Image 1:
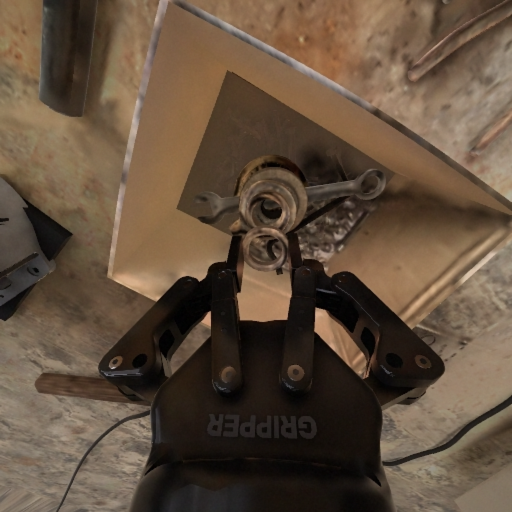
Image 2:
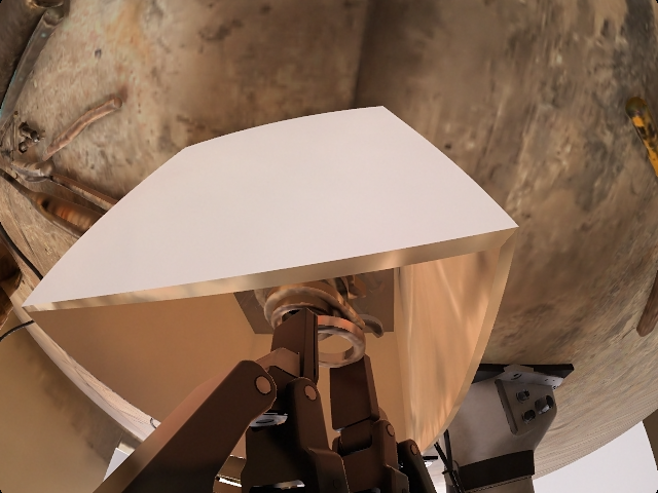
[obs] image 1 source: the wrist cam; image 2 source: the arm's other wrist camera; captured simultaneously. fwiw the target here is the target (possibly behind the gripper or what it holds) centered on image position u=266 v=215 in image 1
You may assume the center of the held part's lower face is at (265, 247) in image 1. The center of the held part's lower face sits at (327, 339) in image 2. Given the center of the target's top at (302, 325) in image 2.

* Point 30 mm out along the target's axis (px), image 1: (266, 231)
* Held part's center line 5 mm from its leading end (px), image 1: (265, 250)
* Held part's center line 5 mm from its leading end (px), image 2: (326, 348)
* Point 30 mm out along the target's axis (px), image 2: (293, 372)
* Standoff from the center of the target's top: 16.1 mm
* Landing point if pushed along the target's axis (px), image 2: (330, 314)
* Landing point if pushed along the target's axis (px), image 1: (265, 238)

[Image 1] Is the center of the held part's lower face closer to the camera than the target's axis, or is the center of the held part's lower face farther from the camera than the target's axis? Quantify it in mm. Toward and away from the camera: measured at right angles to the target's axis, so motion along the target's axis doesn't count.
19.1 mm farther

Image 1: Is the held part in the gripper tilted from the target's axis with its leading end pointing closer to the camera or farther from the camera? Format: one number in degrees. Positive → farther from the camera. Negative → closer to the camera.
1

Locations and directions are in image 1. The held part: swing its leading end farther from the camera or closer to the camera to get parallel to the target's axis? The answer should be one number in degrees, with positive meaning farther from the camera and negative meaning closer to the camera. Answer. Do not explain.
-1

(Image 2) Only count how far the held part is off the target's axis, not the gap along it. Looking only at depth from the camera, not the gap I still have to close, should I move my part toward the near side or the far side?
Toward the far side.

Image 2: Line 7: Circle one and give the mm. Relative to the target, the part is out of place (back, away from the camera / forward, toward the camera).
Forward, toward the camera, 13.0 mm
